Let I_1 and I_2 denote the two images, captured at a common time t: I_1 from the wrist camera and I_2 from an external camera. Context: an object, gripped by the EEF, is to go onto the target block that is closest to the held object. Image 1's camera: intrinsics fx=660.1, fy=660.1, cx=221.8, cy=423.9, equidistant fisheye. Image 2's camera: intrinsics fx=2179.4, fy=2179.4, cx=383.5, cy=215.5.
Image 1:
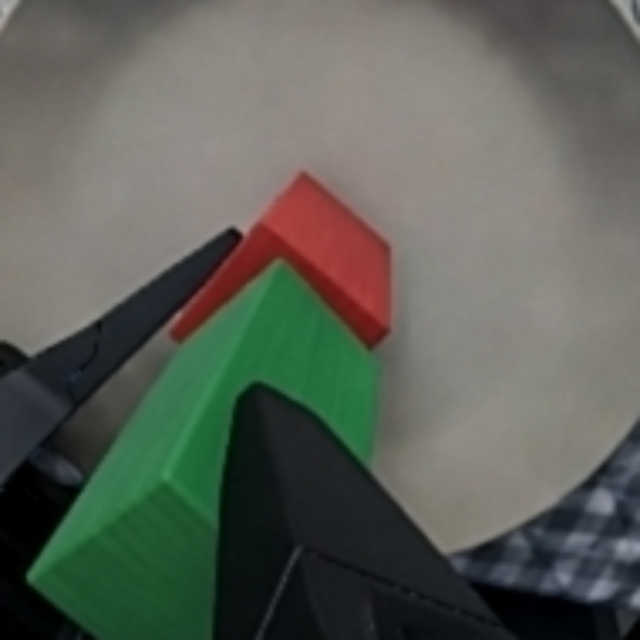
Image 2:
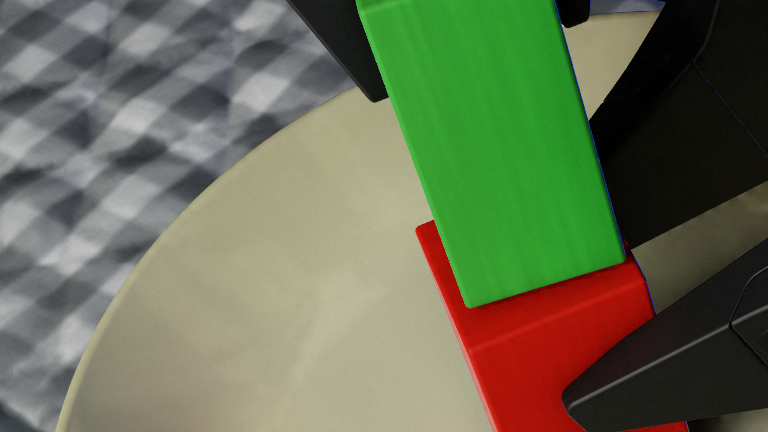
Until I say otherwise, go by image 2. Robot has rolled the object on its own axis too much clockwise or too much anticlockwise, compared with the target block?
clockwise
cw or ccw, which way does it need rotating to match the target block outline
ccw
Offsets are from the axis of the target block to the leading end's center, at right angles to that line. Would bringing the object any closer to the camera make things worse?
No
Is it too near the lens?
No
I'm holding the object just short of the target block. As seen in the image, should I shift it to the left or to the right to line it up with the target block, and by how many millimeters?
To the left, 2 mm
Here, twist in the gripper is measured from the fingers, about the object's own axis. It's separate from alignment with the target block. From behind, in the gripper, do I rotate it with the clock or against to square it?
against
